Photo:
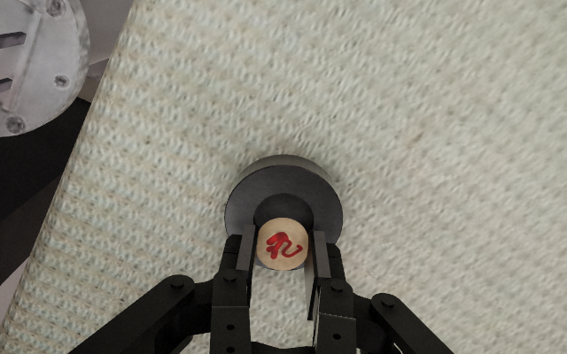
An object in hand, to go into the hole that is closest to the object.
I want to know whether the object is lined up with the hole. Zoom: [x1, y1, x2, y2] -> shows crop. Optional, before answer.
[200, 150, 360, 310]
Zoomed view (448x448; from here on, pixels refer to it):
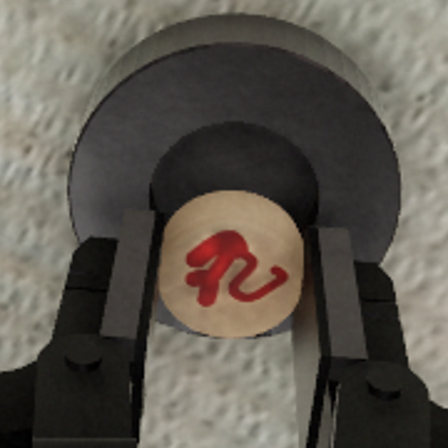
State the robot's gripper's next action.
Tilt the object's tail end 6.1 degrees toward the camera, pivoting on its leading end. Move the object 7 mm toward the camera. Then guide it straight in.
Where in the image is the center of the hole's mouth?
(234, 199)
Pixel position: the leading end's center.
(231, 245)
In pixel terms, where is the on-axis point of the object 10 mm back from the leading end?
(230, 281)
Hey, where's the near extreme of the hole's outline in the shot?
(236, 122)
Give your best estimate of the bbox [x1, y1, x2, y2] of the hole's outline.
[149, 122, 319, 273]
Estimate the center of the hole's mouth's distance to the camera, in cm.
22.0 cm
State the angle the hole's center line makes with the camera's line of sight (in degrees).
27.4
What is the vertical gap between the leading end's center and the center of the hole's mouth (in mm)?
3
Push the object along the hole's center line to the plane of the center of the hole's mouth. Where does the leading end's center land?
(231, 236)
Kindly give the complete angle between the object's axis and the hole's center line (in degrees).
6.1
